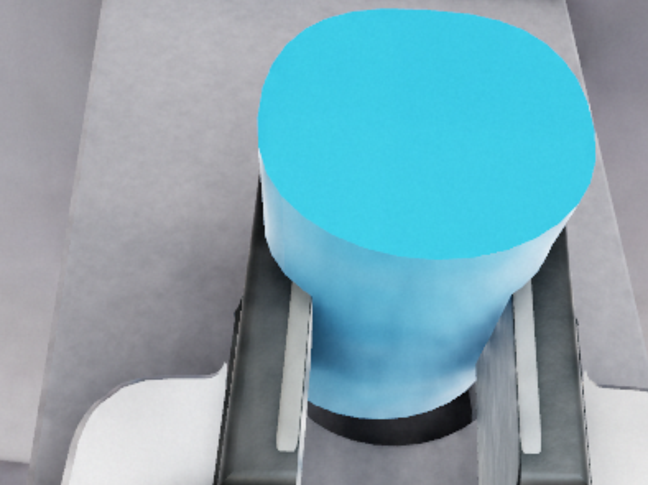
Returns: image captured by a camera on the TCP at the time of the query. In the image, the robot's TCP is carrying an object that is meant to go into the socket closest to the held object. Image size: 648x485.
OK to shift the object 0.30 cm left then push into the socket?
Not yet. That move goes the wrong way. Swing the object's rear end 6° farther from the camera, pivoting on its leading end. Move the object 0.30 cm right. Then slide it straight in.
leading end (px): (381, 326)
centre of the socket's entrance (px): (395, 356)
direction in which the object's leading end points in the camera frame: [-0.17, 0.50, 0.85]
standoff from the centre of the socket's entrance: 0.81 cm
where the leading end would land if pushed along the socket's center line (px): (376, 348)
